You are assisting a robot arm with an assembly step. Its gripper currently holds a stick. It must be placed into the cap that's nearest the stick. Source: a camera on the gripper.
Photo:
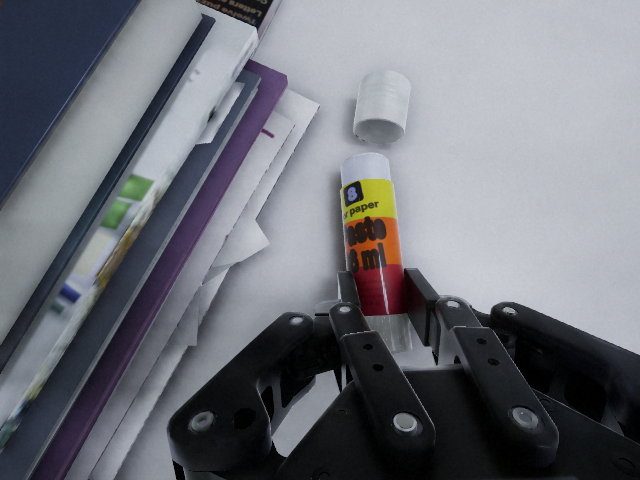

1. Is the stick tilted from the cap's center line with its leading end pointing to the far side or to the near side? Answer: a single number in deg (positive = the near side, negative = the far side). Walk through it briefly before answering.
If it were straight, the stick would be seen about 66° from end-on
It's seen about 66° from end-on
Its tail end leans 66 - 66 = 0°
=> 0
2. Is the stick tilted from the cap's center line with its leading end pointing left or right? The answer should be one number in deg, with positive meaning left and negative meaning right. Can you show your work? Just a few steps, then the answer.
Leading end at (364,161)
50 mm back along its center line: (372,249)
If it were straight, that would be at (351,248)
The difference has a component of 21.3 px right
At about 1.89 px/mm, that's 21.3 / 1.89 = 11.3 mm
Its tail end leans asin(11.3 / 50) = 13° that way, so its leading end points left
=> 13
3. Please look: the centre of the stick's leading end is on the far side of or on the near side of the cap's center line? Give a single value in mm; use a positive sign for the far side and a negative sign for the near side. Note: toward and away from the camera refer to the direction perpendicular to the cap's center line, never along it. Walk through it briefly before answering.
Leading end at (364,161), cap at (378,132)
Gap along the axis ≈ 18.0 mm
Pushed straight in, it lands at (368,132)
Its miss has a component of 1.0 px to the far side
Scale that way ≈ 0.89 px/mm
Offset = 1.0 / 0.89 = 1.1 mm
=> 1.1
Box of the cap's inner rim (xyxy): [354, 119, 402, 143]
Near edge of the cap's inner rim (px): (380,119)
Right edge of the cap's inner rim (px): (402,134)
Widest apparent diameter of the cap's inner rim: 48 px
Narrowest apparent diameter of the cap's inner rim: 24 px
